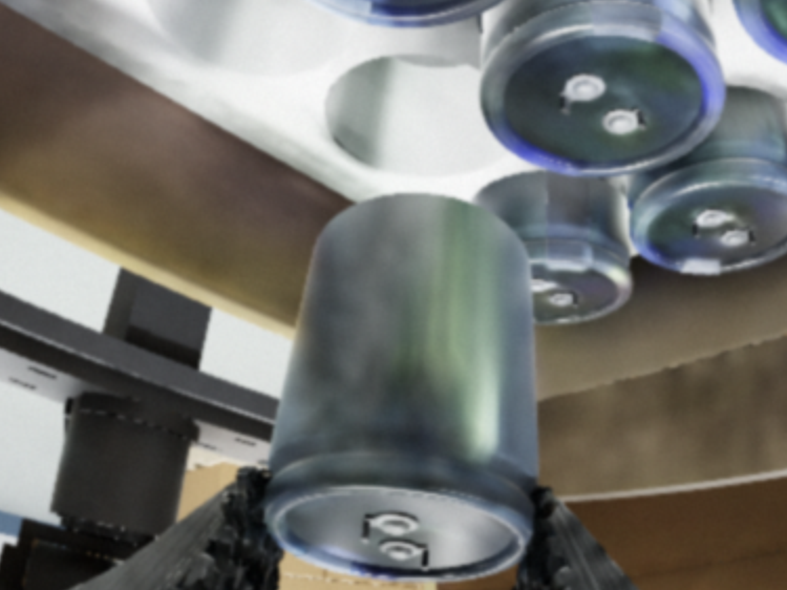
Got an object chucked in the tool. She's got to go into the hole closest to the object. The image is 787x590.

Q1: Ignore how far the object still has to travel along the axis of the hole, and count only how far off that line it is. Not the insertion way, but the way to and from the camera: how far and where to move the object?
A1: 2.0 mm farther from the camera

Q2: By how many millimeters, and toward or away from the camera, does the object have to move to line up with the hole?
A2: 2.0 mm away from the camera.

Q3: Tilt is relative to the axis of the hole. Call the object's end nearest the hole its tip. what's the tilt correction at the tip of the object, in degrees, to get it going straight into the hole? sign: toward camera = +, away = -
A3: +15°

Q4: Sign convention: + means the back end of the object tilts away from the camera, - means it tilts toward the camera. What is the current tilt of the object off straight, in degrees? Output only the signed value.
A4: -15
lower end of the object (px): [421, 269]
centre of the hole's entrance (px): [420, 123]
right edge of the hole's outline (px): [516, 134]
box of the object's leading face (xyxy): [313, 187, 530, 335]
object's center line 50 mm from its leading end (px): [396, 543]
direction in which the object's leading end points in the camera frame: [0.05, -0.71, 0.71]
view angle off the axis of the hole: 52 degrees
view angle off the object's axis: 48 degrees
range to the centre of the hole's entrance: 14.5 cm
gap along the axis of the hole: 33.9 mm
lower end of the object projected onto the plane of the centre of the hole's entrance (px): [436, 118]
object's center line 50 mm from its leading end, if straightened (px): [392, 561]
